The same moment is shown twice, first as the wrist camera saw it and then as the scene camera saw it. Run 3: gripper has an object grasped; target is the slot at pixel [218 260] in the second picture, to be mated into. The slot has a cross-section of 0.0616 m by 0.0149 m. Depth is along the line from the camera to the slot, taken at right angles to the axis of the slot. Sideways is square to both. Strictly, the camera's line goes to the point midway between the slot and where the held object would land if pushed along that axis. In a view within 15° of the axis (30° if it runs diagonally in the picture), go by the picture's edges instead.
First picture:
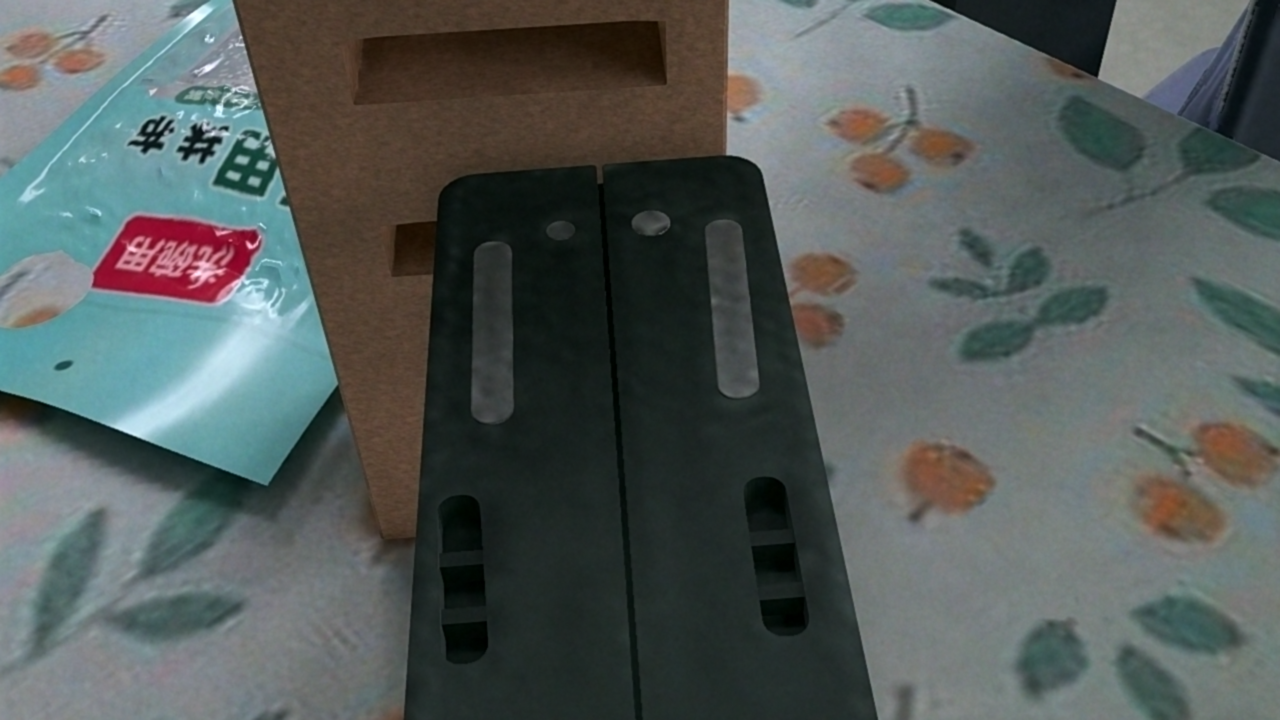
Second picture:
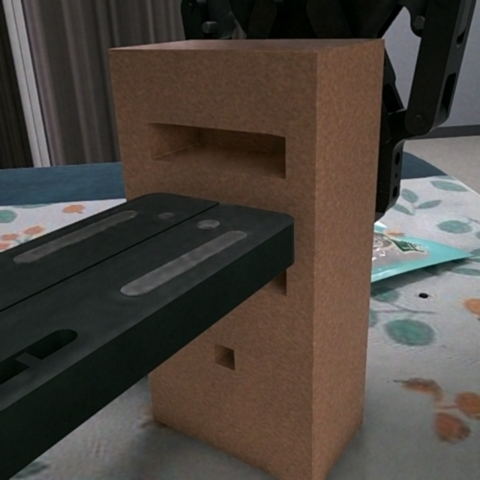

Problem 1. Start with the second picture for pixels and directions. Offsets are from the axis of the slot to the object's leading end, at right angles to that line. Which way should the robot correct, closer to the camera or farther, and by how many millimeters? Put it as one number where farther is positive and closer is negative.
+27.9 mm
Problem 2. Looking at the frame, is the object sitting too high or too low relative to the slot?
Too high
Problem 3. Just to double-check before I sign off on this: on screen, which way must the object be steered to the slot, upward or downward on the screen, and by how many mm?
Downward, 11.6 mm
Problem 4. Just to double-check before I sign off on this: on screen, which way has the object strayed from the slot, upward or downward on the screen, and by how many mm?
Upward, 11.6 mm
